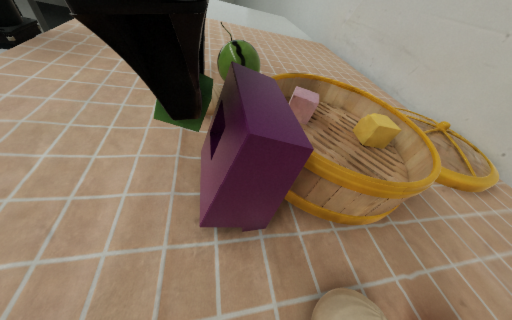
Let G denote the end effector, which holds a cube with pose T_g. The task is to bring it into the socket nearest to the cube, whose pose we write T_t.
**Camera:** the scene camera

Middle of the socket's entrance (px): (216, 129)
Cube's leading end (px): (206, 105)
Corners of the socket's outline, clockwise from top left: (222, 97), (225, 126), (210, 162), (210, 131)
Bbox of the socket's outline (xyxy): [210, 97, 225, 162]
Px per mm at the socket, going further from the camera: 0.3
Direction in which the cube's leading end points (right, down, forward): [0.87, 0.25, 0.42]
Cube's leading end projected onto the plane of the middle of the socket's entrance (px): (216, 108)

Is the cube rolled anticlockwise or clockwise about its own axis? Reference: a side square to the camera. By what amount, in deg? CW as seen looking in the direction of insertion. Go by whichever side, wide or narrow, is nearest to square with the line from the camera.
30° clockwise

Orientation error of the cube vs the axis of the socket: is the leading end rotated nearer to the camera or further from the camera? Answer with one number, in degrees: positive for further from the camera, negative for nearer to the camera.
-2

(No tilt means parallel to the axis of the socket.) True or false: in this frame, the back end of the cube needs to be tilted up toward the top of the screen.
False

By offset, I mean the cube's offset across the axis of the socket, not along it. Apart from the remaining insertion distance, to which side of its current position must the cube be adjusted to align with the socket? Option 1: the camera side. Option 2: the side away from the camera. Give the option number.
1
